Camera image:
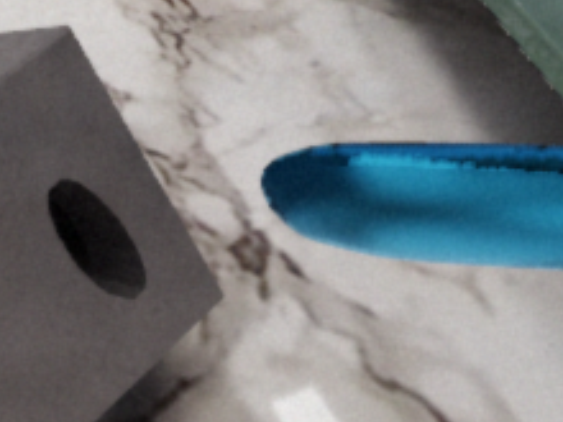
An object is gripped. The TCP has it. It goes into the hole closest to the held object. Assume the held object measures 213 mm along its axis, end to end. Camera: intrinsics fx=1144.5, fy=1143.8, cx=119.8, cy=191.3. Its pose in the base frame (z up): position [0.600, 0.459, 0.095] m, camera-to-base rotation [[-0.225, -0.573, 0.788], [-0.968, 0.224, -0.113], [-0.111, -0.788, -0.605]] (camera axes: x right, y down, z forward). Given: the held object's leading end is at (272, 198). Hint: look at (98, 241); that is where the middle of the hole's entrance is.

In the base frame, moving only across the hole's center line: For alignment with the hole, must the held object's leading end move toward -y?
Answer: no

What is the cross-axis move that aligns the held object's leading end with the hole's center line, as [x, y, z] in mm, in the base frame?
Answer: [-4.7, 8.7, -0.6]

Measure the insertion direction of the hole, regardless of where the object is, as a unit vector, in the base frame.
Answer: [0.82, 0.42, -0.39]

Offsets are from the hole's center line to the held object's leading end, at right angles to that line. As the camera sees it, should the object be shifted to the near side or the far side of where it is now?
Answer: the near side

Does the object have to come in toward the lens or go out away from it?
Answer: in

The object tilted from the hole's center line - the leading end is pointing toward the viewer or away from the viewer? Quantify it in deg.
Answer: toward, 1 degree

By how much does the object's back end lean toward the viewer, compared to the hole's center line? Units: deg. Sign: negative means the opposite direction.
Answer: -1

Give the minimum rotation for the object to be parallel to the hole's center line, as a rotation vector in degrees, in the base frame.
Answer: [0, 0, -1]

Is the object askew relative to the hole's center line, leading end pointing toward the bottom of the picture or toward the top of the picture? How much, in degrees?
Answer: 0 degrees
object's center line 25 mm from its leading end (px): (509, 222)
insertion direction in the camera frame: [-0.54, -0.07, 0.84]
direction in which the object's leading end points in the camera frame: [-0.55, -0.06, 0.83]
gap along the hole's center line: 15.0 mm
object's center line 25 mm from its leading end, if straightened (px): (506, 224)
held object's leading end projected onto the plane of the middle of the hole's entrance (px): (172, 187)
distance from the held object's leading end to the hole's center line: 9.9 mm
